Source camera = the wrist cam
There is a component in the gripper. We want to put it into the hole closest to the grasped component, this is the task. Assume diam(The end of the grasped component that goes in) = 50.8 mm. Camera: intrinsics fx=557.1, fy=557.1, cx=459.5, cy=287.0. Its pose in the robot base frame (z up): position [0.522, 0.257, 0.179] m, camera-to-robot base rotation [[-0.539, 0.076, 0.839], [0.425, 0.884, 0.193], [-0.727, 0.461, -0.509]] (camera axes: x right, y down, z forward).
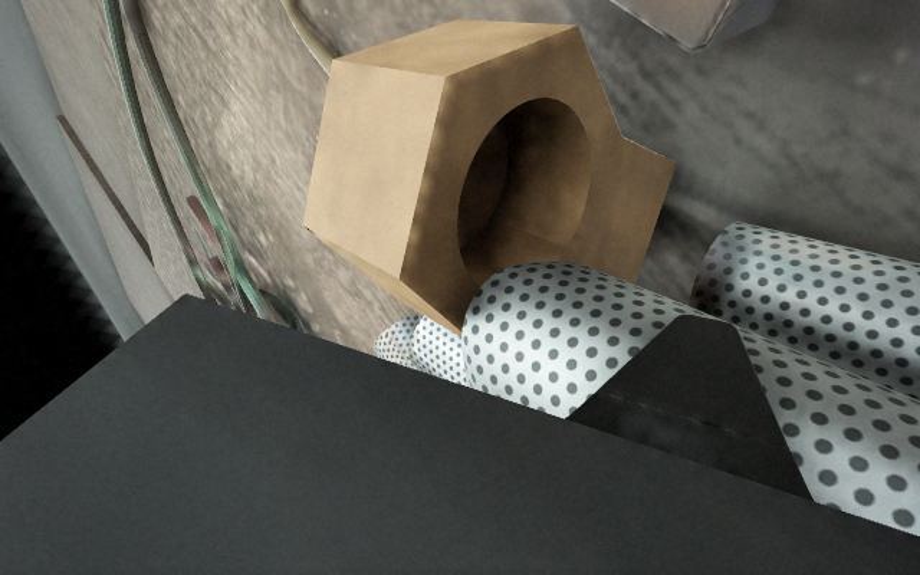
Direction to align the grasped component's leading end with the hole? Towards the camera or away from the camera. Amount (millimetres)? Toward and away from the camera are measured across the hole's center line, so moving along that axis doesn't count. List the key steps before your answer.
Leading end at [515, 331], hole at [530, 201]
Gap along the axis ≈ 3.0 mm
Pushed straight in, it lands at [507, 327]
Its miss has a component of 29.6 px away from the camera
Scale that way ≈ 2.11 px/mm
Offset = 29.6 / 2.11 = 14.0 mm
=> 14.0 mm towards
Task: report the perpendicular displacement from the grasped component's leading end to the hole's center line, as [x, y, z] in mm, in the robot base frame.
[-16.4, -31.1, -12.9]
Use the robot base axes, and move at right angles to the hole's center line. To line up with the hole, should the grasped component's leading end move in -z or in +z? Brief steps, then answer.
Move down in the image ≈ -34.7 mm, along [0.35, 0.65, 0.67]
Move away from the camera ≈ -14.0 mm, along [0.31, 0.59, -0.74]
z: -34.7 × 0.67 + -14.0 × -0.74 = -12.9 mm
=> -z
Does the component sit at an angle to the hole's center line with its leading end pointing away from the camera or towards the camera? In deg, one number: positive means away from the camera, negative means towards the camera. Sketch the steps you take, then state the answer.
If it were straight, the component would be seen about 56° from end-on
It's seen about 56° from end-on
Its back end leans 56 - 56 = 0°
=> 0
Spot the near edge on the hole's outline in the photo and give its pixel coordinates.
[470, 164]
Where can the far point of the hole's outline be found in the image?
[576, 229]
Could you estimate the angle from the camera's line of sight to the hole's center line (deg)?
53
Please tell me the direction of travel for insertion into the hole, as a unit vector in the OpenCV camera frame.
[-0.67, -0.35, 0.65]
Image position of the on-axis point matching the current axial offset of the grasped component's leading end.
[539, 204]
